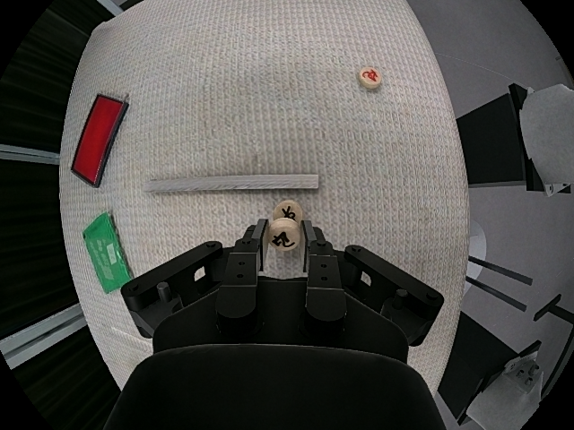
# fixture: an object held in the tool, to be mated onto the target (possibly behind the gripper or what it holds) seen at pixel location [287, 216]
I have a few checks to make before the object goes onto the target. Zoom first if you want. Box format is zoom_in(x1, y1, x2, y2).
zoom_in(230, 180, 340, 290)
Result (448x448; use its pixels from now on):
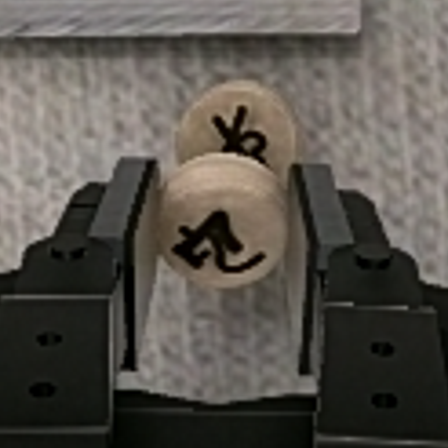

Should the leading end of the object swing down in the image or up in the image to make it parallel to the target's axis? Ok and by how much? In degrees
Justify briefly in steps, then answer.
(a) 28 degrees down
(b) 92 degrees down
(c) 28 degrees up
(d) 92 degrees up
Leading end at [222, 203]
10 mm back along its center line: [222, 236]
If it were straight, that would be at [218, 211]
The difference has a component of 26.5 px down in the image
At about 5.64 px/mm, that's 26.5 / 5.64 = 4.7 mm
Its tail end leans asin(4.7 / 10) = 28° that way, so its leading end points up in the image
=> a

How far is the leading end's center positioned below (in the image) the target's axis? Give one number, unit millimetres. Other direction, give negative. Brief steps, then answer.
Leading end at [222, 203], target at [236, 147]
Gap along the axis ≈ 9.1 mm
Pushed straight on, it lands at [226, 197]
Its miss has a component of 49.9 px down in the image
Scale that way ≈ 5.11 px/mm
Offset = 49.9 / 5.11 = 9.8 mm
=> +9.8

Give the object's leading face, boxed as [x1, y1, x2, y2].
[158, 149, 287, 253]

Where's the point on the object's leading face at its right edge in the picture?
[287, 202]

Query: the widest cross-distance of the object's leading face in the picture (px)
128

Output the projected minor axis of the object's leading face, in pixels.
104

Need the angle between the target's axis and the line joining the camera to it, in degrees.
5

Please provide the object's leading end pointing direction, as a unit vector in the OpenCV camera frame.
[0.00, -0.53, 0.85]
